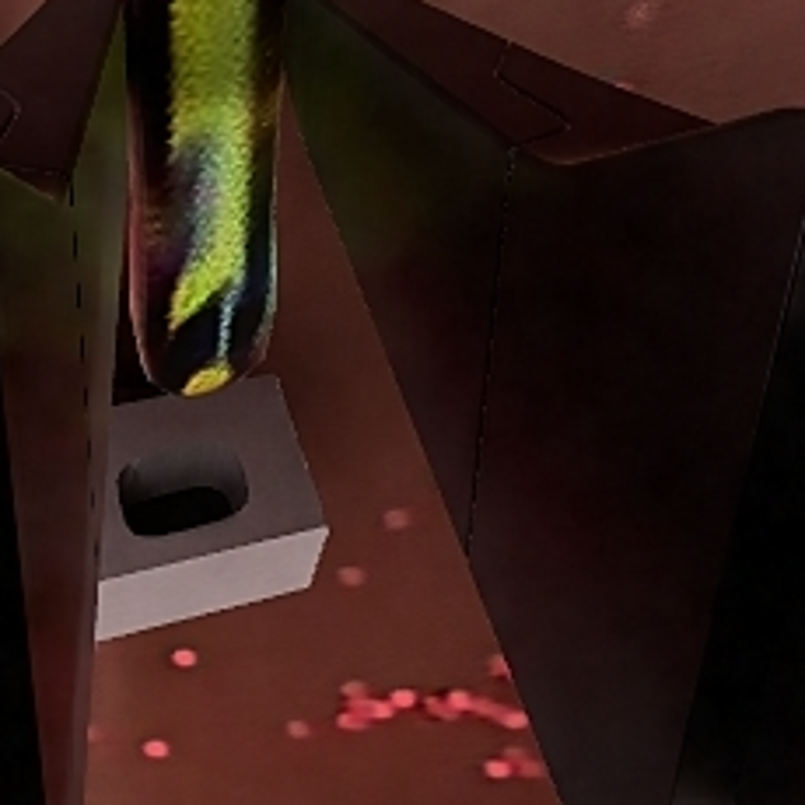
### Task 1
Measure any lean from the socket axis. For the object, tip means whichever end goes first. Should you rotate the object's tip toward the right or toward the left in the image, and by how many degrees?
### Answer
Toward the left, 5°

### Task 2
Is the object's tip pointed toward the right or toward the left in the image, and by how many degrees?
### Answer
Toward the right, 5°

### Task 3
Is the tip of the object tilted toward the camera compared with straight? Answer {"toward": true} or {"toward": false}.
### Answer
{"toward": true}
